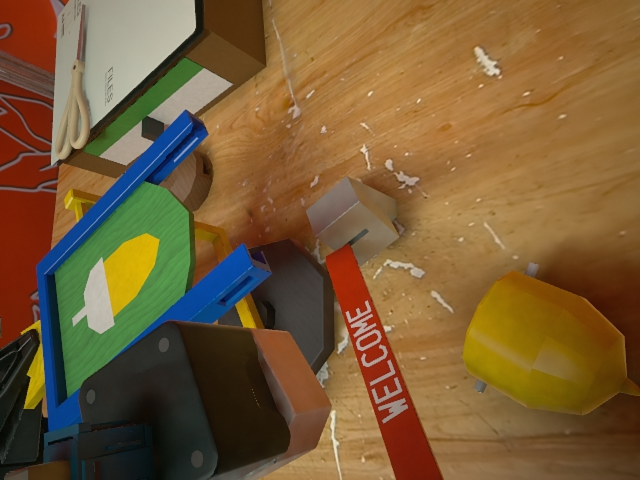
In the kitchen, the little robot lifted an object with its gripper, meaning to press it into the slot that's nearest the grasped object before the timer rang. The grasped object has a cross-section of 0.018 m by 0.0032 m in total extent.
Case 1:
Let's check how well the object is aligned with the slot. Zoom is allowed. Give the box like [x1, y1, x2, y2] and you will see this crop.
[270, 220, 400, 350]
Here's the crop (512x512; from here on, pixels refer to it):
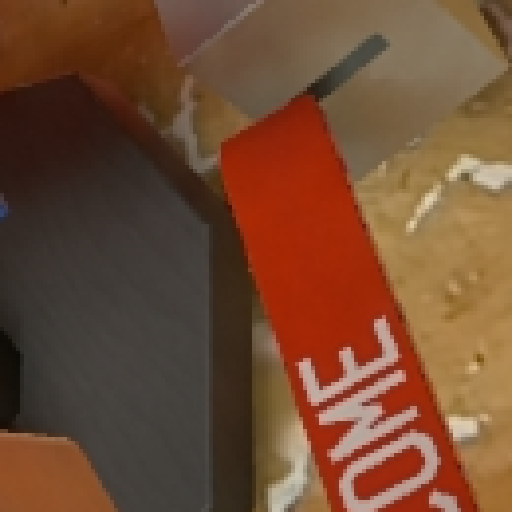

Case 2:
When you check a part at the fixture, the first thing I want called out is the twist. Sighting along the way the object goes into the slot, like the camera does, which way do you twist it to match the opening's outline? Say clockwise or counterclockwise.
counterclockwise

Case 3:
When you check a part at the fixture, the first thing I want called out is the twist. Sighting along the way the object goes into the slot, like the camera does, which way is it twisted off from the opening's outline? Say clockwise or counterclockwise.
clockwise

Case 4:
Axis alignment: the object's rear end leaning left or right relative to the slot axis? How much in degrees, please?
Left, 1.3°
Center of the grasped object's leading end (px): [264, 119]
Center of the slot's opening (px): [337, 75]
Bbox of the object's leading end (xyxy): [215, 88, 314, 150]
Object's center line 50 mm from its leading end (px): [355, 370]
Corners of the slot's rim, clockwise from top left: [283, 105], [376, 32], [391, 45], [299, 117]
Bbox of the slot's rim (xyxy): [283, 32, 391, 117]
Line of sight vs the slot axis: 45.5°
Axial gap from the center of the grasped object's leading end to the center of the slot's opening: 3 mm
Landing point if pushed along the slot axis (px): [259, 106]
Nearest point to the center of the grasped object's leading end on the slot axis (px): [343, 88]
